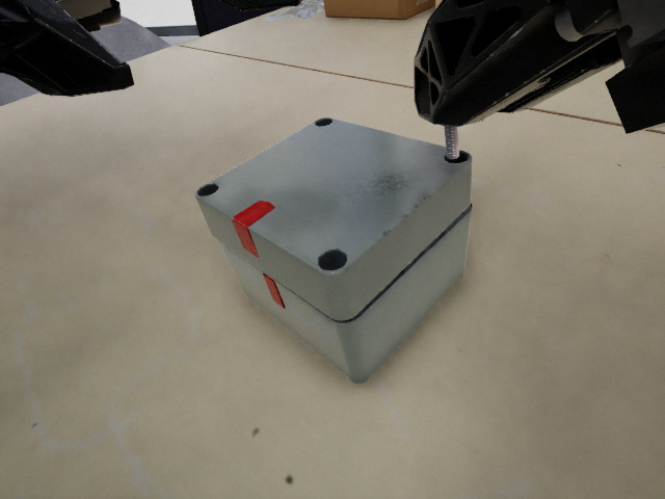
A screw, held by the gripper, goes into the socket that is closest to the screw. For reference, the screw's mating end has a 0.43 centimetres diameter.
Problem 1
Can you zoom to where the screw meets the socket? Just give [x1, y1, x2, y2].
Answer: [390, 80, 500, 190]
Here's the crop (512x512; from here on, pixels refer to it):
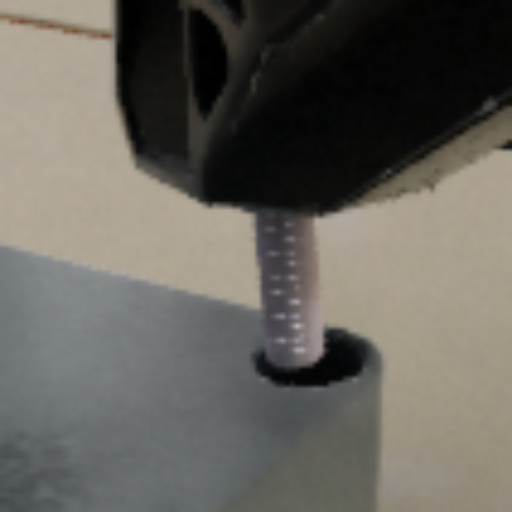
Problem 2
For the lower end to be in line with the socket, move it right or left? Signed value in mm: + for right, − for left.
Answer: 0.9
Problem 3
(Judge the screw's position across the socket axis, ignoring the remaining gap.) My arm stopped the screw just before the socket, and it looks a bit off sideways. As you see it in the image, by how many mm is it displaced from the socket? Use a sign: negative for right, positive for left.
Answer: +0.9 mm
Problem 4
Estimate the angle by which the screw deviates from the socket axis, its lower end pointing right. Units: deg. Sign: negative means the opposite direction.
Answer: 7
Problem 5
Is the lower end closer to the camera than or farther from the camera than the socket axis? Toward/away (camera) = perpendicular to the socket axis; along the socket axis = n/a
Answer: closer
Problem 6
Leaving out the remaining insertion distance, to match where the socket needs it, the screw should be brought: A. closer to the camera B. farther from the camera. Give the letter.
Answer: B
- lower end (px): [296, 360]
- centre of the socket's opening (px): [309, 357]
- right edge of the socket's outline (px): [367, 356]
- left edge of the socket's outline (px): [253, 358]
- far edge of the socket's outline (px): [310, 330]
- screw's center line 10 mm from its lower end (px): [284, 225]
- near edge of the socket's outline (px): [308, 385]
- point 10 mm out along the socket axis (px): [316, 233]
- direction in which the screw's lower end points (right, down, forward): [0.23, 0.85, 0.48]
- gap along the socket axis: 2.3 mm
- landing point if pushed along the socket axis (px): [295, 388]
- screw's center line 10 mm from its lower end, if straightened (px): [302, 233]
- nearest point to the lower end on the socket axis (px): [311, 330]
